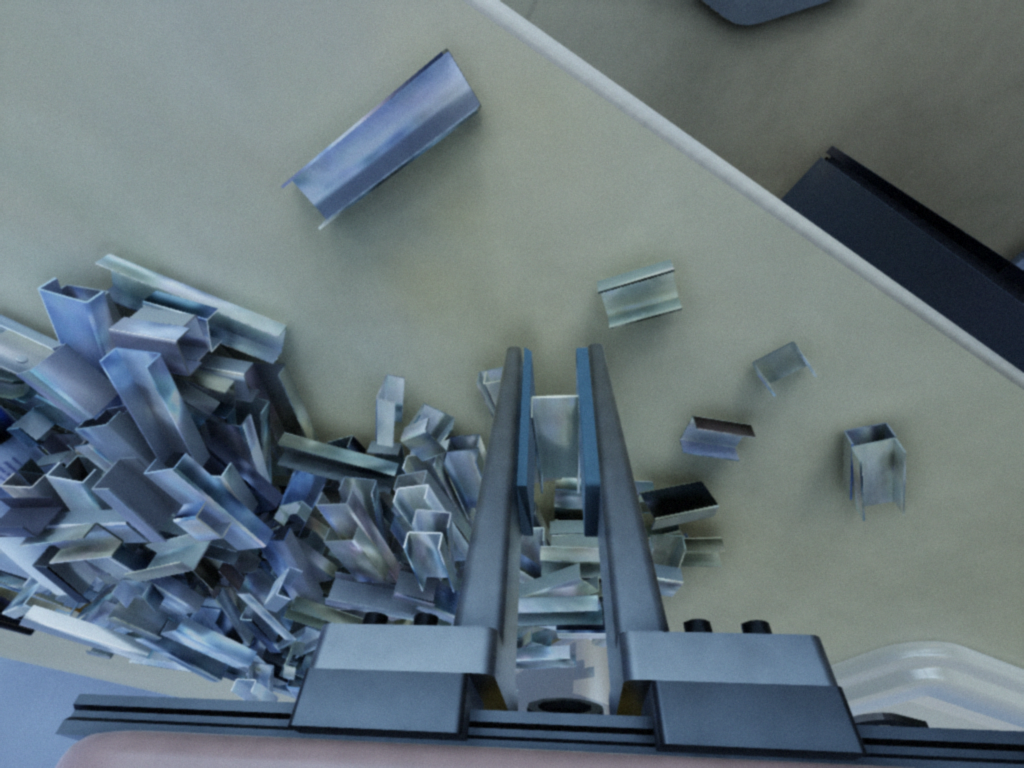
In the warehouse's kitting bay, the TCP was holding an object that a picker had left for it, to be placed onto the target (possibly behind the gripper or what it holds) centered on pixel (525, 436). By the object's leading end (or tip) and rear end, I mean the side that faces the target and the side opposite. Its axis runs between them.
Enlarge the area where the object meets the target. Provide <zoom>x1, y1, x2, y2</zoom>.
<zoom>410, 270, 710, 570</zoom>
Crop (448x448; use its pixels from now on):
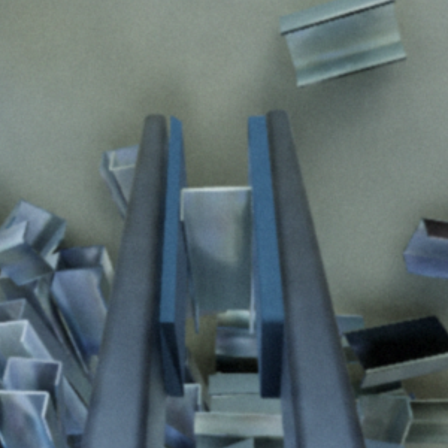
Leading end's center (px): [220, 256]
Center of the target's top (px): [172, 248]
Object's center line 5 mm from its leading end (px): [221, 279]
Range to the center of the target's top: 15.7 cm
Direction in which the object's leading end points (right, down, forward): [0.03, -0.83, 0.56]

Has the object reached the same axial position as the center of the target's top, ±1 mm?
No
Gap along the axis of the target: 11.0 mm
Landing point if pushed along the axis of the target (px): [221, 217]

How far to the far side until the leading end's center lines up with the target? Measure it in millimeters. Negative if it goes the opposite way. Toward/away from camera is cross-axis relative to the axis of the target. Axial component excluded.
10.3

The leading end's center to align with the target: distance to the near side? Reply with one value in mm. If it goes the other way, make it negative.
-10.3

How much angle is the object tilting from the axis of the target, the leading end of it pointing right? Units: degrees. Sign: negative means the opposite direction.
-3

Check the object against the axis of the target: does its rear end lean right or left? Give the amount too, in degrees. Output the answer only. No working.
3° right

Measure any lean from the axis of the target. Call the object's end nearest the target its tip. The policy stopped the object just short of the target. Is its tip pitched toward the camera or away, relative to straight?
Its tip is pitched toward the camera.

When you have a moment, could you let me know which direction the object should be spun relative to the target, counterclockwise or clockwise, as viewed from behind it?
Counterclockwise

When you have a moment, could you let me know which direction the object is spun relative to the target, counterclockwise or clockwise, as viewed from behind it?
Clockwise

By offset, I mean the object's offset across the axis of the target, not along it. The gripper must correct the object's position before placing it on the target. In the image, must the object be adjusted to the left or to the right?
To the left

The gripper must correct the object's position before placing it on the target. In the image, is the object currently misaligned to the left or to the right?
To the right
